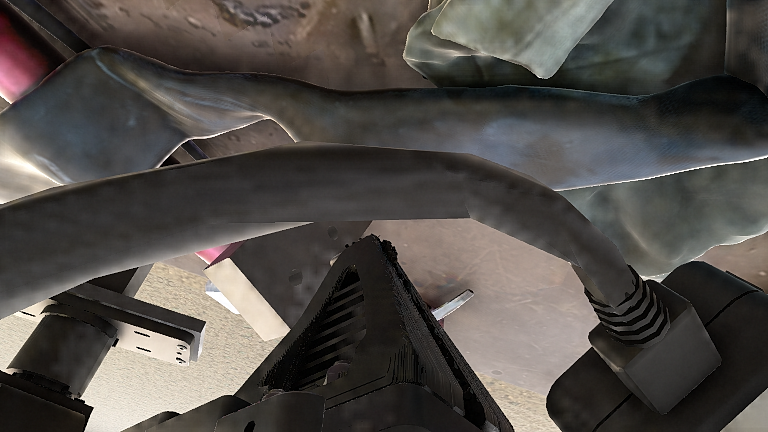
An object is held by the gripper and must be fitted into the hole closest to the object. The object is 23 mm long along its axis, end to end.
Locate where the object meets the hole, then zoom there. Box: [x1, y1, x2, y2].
[250, 210, 350, 310]
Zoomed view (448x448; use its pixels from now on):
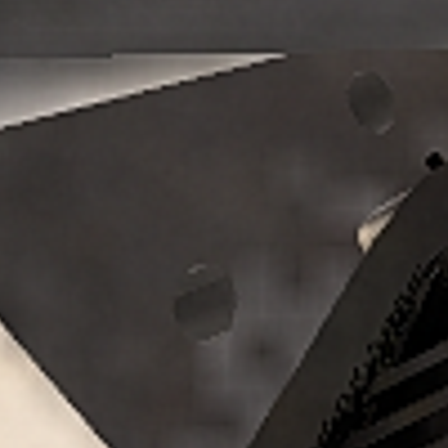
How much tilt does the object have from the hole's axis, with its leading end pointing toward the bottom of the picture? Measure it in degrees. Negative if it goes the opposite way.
0
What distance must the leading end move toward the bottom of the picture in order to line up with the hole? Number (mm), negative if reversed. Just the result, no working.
0.0
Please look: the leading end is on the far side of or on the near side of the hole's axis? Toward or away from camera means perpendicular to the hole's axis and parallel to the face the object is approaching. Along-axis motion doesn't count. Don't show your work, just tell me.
Far side
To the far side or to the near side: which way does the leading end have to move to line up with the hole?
Near side
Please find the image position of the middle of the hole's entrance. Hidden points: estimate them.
(207, 303)
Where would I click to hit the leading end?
(373, 237)
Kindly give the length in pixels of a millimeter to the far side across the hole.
8.3
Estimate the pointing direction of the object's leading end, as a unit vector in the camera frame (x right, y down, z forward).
[-0.73, 0.32, 0.60]
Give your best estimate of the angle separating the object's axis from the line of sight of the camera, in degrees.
45
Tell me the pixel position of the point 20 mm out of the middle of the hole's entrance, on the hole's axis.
(354, 244)
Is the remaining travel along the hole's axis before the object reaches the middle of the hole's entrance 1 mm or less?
No
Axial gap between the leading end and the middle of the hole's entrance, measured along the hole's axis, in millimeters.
20.4 mm
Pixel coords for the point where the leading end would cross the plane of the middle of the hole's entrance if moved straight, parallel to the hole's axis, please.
(222, 297)
